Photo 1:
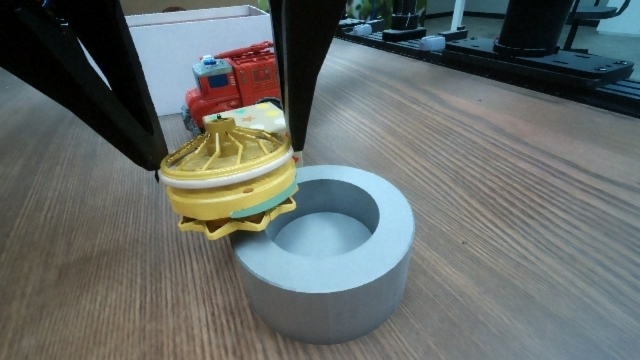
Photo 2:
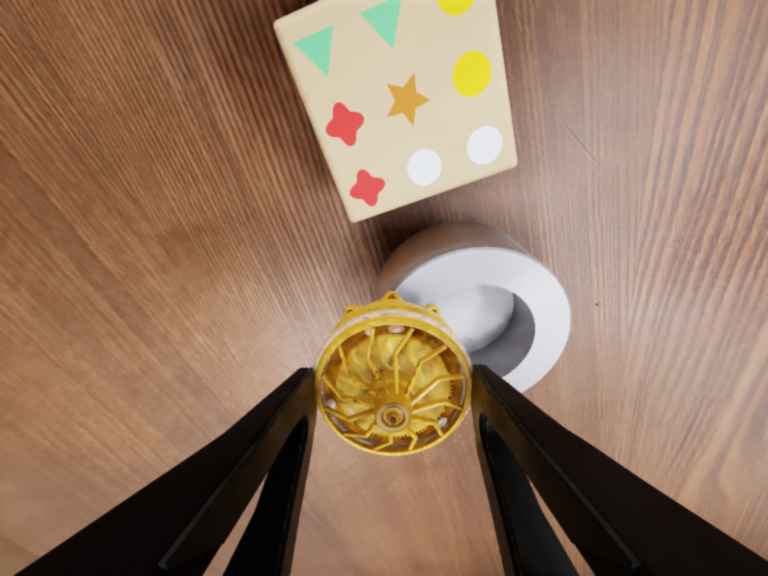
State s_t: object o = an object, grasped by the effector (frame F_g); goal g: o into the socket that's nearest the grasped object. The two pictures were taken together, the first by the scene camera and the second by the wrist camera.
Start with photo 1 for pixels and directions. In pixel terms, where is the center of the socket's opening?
(320, 211)
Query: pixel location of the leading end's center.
(241, 204)
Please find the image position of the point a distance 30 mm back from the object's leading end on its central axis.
(223, 135)
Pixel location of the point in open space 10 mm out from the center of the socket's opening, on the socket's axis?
(319, 194)
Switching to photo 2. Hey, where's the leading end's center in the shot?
(391, 353)
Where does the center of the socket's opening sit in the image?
(471, 340)
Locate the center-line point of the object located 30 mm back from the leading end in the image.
(392, 403)
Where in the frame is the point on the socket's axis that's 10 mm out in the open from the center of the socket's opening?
(477, 356)
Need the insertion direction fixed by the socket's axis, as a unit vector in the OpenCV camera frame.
[-0.01, -0.45, 0.89]
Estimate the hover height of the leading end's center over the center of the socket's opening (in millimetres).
10 mm
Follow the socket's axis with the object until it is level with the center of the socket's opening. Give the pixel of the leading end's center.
(390, 337)
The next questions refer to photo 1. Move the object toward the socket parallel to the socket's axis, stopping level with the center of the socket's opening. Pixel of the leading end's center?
(246, 222)
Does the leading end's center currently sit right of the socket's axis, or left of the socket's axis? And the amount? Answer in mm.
Left, 33 mm
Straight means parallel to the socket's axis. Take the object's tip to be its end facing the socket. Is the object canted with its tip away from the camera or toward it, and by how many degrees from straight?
Tip toward the camera, 11°
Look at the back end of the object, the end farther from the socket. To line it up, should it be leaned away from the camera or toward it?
Toward it
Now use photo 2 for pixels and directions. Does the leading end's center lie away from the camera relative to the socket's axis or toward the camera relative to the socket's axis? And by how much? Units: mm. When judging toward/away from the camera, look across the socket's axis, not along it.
Toward, 10 mm
